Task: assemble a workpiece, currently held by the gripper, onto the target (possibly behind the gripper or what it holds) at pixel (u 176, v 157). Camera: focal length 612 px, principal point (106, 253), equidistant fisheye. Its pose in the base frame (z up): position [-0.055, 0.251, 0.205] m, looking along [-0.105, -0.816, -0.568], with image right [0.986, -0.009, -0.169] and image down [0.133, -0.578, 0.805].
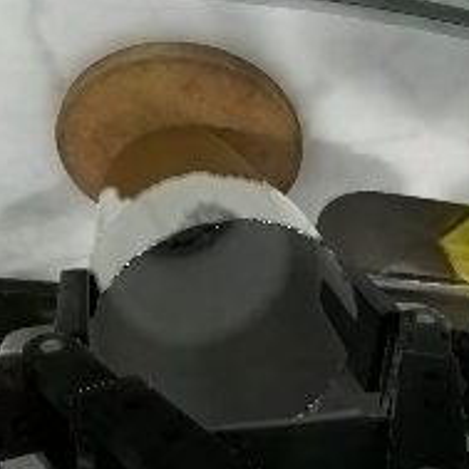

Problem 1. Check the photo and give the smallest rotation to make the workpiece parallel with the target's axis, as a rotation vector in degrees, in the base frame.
[27, -11, 0]

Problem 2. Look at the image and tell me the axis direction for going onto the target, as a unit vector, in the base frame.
[0.00, 0.00, -1.00]

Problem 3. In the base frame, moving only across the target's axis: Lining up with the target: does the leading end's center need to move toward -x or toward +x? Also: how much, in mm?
0.2 mm -x

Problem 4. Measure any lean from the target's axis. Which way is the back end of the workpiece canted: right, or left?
It's canted right.

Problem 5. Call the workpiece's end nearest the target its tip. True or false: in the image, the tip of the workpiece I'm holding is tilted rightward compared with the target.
False

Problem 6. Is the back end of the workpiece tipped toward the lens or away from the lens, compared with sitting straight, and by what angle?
Toward the lens, 28°

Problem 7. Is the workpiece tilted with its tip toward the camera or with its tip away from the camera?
It's tilted 28° with its tip away from the camera.

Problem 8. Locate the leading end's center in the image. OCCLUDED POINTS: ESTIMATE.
(172, 191)

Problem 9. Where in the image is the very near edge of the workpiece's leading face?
(174, 131)

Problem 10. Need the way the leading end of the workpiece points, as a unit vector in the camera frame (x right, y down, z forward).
[-0.04, -0.47, 0.88]

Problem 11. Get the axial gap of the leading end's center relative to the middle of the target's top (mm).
18.6

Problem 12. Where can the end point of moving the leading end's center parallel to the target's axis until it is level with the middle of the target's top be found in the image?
(177, 157)

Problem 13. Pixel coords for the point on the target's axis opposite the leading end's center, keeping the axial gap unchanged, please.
(172, 192)

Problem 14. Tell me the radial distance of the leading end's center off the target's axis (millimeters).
0.4
